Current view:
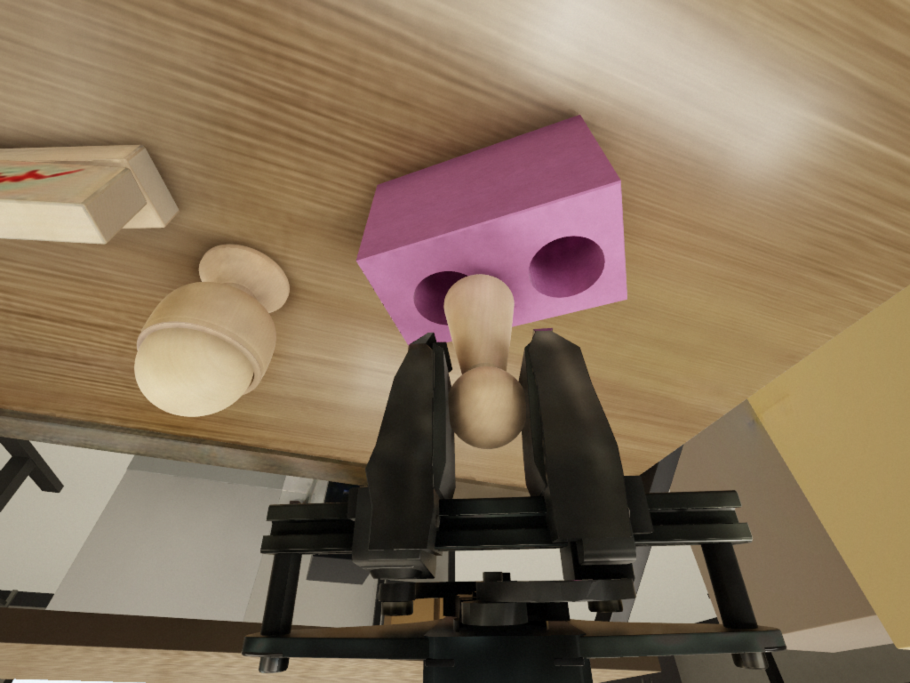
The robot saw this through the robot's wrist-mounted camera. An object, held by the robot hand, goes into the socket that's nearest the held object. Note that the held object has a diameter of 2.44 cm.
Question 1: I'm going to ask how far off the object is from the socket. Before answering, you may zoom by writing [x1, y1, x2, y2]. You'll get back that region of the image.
[290, 210, 670, 590]
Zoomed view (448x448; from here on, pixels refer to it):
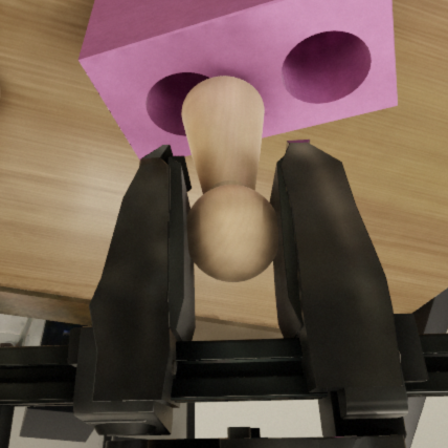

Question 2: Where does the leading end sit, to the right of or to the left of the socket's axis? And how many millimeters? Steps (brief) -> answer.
Leading end at [222, 112], socket at [187, 106]
Gap along the axis ≈ 4.7 mm
Pushed straight in, it lands at [222, 102]
Its miss has a component of 35.0 px right
Scale that way ≈ 3.29 px/mm
Offset = 35.0 / 3.29 = 10.6 mm
So: right, 10.6 mm

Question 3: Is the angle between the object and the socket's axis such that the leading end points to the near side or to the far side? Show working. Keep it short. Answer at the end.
Leading end at [222, 112]
50 mm back along its center line: [232, 232]
If it were straight, that would be at [232, 259]
The difference has a component of 23.8 px to the near side
At about 2.56 px/mm, that's 23.8 / 2.56 = 9.3 mm
Its back end leans asin(9.3 / 50) = 11° that way, so its leading end points to the far side
So: far side

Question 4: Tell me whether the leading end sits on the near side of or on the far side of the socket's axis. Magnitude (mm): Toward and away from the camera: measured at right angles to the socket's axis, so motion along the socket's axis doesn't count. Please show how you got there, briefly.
Leading end at [222, 112], socket at [187, 106]
Gap along the axis ≈ 4.7 mm
Pushed straight in, it lands at [222, 102]
Its miss has a component of 2.5 px to the near side
Scale that way ≈ 2.53 px/mm
Offset = 2.5 / 2.53 = 1.0 mm
So: near side, 1.0 mm

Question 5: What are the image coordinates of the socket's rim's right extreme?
[228, 105]

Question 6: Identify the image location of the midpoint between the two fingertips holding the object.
[228, 168]

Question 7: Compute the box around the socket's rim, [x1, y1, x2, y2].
[146, 72, 228, 136]

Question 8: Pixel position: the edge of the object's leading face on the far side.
[222, 146]

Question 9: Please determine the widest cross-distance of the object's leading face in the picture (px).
82 px

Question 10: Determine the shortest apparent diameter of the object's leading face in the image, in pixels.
71 px

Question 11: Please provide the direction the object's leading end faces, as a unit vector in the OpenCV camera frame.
[0.01, -0.58, 0.82]

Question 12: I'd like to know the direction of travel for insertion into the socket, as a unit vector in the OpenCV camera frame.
[0.00, -0.72, 0.69]
